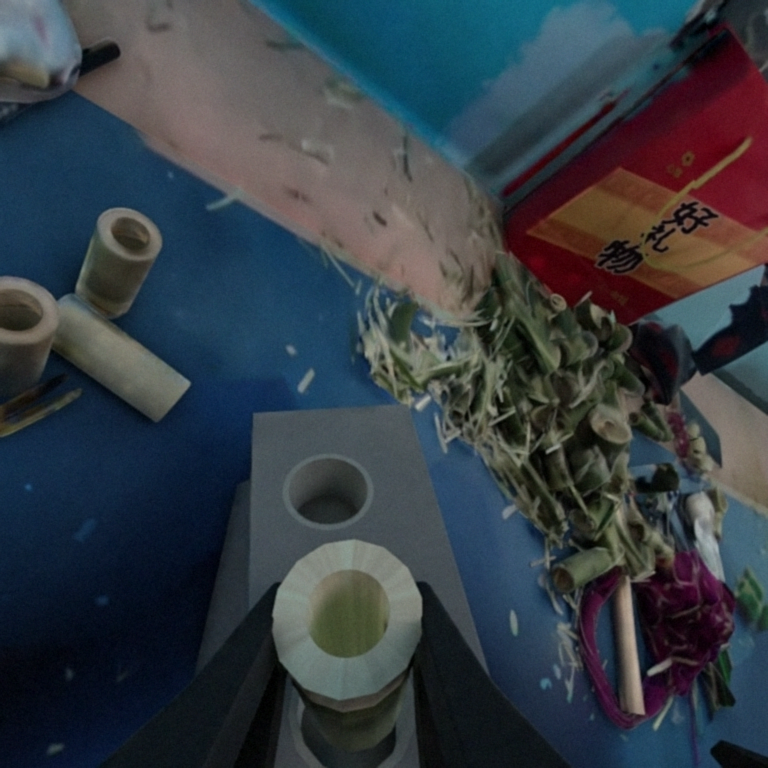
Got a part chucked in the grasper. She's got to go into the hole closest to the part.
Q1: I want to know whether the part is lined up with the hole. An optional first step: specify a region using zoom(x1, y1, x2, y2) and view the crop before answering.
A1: zoom(210, 448, 530, 768)
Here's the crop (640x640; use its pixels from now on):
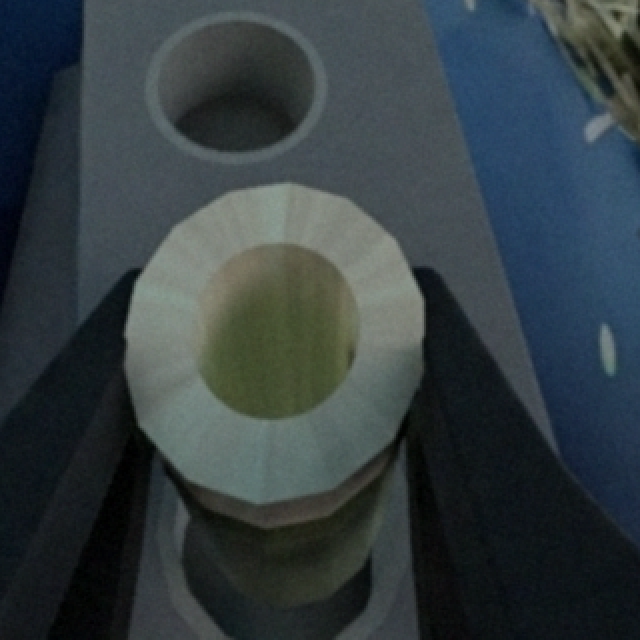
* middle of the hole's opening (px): [286, 512]
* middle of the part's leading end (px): [291, 489]
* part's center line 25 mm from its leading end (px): [286, 441]
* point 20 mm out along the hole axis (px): [295, 469]
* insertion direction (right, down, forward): [-0.10, 0.73, 0.68]
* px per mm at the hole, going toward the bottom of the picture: 8.1
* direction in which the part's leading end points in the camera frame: [-0.02, 0.69, 0.72]

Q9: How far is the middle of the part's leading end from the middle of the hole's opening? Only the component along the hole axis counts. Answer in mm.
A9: Can't tell exactly from nearly end-on: probably 0 to 12 mm. A look from the side would settle it.
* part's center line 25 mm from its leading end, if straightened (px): [303, 427]
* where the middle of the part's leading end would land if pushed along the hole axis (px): [287, 509]

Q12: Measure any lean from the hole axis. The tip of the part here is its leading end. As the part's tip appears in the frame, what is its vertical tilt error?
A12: Tip tilted up

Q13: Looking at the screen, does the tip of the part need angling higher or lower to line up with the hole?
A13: Lower

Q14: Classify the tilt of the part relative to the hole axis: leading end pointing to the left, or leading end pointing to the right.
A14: right

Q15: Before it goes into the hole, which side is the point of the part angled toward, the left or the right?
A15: It's angled toward the right.
